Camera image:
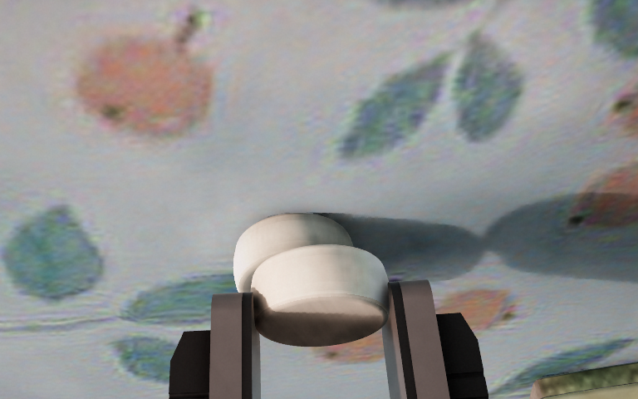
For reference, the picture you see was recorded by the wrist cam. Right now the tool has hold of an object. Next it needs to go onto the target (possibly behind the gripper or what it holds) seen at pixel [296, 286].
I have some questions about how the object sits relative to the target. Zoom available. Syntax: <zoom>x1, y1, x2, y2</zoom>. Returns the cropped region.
<zoom>160, 20, 510, 370</zoom>
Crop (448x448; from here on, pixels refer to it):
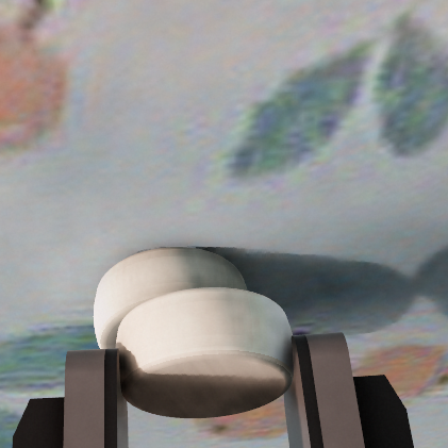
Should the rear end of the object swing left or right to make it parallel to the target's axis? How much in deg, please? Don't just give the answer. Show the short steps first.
Leading end at (202, 323)
10 mm back along its center line: (207, 389)
If it were straight, that would be at (208, 385)
The difference has a component of 1.1 px left
At about 7.38 px/mm, that's 1.1 / 7.38 = 0.1 mm
Its rear end leans asin(0.1 / 10) = 1° that way, so its leading end points right
=> right, 1 degree
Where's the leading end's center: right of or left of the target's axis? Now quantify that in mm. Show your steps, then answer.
Leading end at (202, 323), target at (174, 341)
Gap along the axis ≈ 5.3 mm
Pushed straight on, it lands at (199, 292)
Its miss has a component of 28.8 px right
Scale that way ≈ 6.68 px/mm
Offset = 28.8 / 6.68 = 4.3 mm
=> right, 4.3 mm
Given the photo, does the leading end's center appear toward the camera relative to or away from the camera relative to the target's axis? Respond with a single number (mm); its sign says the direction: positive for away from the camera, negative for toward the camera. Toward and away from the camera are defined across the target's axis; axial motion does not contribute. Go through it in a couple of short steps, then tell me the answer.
Leading end at (202, 323), target at (174, 341)
Gap along the axis ≈ 5.3 mm
Pushed straight on, it lands at (199, 292)
Its miss has a component of 47.0 px toward the camera
Scale that way ≈ 3.63 px/mm
Offset = 47.0 / 3.63 = 12.9 mm
=> -12.9
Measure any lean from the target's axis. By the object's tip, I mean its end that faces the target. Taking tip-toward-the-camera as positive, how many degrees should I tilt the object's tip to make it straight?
-7 degrees
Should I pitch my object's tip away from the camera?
Yes.
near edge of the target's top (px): (170, 298)
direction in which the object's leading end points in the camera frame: [-0.07, -0.86, 0.51]
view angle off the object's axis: 65 degrees
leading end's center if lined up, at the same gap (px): (177, 371)
